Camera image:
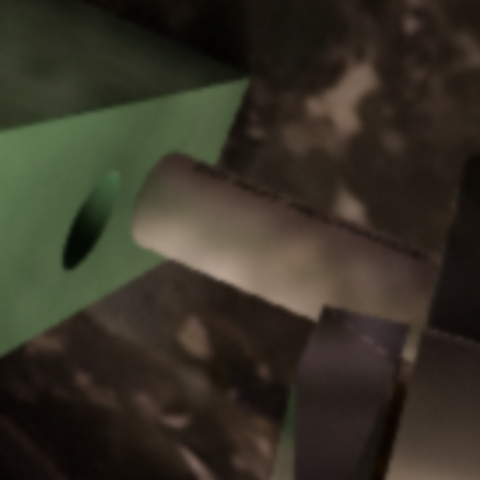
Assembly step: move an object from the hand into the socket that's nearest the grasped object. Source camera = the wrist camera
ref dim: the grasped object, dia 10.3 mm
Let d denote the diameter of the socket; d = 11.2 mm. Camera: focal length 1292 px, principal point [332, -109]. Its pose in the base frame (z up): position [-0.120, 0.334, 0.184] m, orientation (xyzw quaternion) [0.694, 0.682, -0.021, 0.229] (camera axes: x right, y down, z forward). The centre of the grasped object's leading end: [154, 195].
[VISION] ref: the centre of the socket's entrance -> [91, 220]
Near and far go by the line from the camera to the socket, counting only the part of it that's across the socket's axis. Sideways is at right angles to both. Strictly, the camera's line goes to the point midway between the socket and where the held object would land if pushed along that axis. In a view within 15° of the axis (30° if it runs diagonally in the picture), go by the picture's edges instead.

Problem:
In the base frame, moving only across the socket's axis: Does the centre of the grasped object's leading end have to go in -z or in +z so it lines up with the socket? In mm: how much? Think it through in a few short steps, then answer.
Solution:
Move down in the image ≈ 5.0 mm, along [0.72, -0.26, 0.64]
Move away from the camera ≈ 0.3 mm, along [0.60, -0.22, -0.77]
z: 5.0 × 0.64 + 0.3 × -0.77 = 3.0 mm
Answer: 3.0 mm +z
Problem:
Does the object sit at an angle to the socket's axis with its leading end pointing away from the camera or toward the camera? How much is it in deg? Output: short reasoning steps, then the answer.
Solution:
If it were straight, the object would be seen about 75° from end-on
It's seen about 66° from end-on
Its back end leans 75 - 66 = 9° toward the camera, so its leading end points away from the camera
Answer: 9 deg away
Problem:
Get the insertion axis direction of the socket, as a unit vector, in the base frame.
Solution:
[-0.34, -0.94, 0.00]
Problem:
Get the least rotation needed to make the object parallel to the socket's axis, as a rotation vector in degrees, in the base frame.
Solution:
[-5, 2, -8]
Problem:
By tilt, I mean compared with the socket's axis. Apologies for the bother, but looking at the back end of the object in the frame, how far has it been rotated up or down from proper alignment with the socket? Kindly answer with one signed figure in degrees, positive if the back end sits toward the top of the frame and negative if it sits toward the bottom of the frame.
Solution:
+3°
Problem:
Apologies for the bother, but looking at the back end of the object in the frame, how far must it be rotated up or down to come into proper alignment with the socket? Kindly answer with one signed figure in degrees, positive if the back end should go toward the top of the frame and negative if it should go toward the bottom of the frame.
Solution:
-3°
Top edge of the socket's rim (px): [116, 171]
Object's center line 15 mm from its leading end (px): [279, 247]
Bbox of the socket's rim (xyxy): [62, 171, 119, 270]
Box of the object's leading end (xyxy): [126, 149, 179, 242]
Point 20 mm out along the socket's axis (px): [260, 302]
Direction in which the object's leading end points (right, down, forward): [-0.90, -0.27, 0.35]
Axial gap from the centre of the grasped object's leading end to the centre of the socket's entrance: 5.0 mm
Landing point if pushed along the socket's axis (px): [113, 176]
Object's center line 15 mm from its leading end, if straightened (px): [280, 256]
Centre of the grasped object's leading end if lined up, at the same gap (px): [133, 240]
